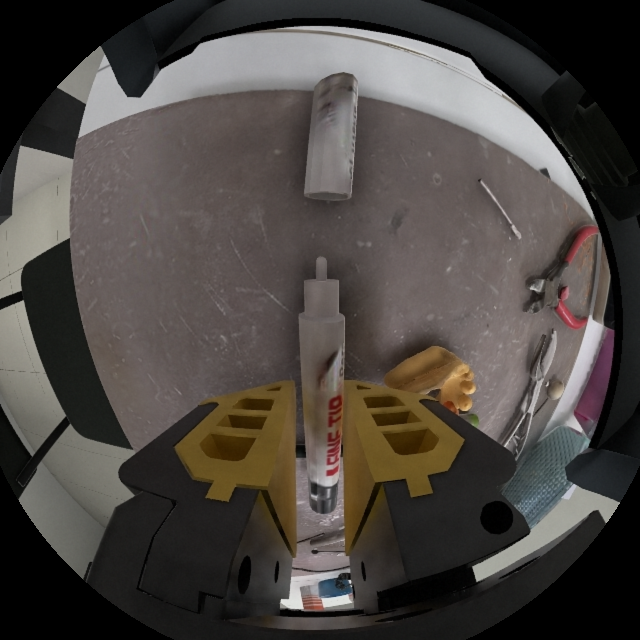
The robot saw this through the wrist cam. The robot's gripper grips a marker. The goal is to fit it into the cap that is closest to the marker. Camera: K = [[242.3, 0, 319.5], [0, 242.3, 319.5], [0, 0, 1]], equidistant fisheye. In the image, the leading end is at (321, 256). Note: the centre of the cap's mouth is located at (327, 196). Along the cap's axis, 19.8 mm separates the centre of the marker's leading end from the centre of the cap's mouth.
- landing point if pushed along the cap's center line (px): (326, 194)
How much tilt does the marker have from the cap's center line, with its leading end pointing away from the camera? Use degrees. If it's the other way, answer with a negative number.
4
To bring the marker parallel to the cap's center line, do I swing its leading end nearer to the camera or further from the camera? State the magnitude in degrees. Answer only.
4 degrees nearer
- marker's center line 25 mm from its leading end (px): (322, 333)
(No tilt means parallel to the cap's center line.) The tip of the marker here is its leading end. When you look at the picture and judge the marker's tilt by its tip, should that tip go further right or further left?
The tip should go further right.
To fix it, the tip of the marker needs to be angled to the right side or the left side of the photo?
It needs to be angled to the right side.
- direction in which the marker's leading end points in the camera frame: [-0.01, -0.97, -0.25]
